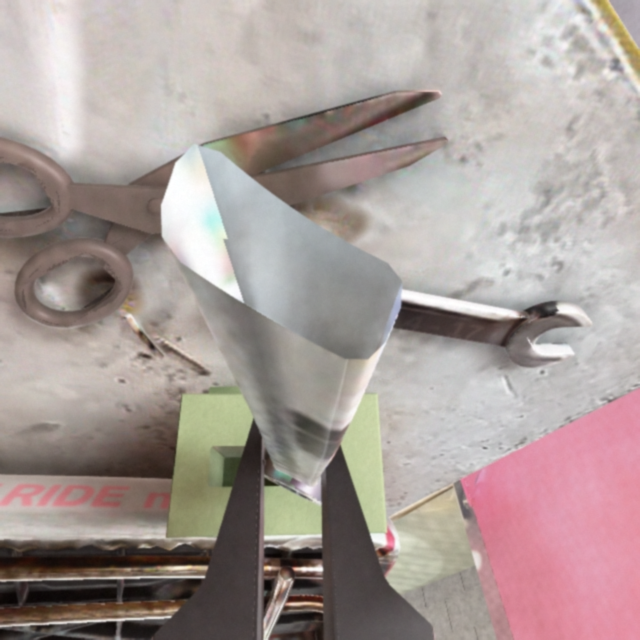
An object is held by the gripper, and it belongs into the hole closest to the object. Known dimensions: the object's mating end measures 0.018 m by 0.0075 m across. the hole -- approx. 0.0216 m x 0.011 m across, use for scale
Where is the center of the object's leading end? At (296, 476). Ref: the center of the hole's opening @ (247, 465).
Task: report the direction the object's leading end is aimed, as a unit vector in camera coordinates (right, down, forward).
[-0.03, 0.42, 0.91]
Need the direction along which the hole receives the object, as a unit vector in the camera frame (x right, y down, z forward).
[-0.06, 0.40, 0.91]
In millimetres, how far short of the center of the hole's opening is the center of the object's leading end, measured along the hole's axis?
Unclear when looking along the axis: probably 8 to 22 mm. A look from the side would settle it.
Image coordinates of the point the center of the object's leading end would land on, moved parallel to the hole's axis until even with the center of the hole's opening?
(295, 481)
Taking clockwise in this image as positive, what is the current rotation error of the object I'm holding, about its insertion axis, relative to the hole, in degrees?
+27°
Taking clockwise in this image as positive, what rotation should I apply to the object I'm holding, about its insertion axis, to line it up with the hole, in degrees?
-27°
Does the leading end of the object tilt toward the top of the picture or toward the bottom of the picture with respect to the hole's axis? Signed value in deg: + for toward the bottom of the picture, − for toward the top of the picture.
1
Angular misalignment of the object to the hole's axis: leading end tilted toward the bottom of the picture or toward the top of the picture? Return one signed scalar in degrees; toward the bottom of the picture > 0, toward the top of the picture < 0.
1
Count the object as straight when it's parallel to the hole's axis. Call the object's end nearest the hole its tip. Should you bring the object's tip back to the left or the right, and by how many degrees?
The left, 2°
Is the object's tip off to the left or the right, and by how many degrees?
The right, 2°
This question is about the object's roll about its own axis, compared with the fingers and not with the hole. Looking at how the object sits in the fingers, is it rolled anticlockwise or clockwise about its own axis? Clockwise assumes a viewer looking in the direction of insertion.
Clockwise
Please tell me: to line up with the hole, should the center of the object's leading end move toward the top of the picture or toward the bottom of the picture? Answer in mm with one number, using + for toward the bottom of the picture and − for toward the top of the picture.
-4.1
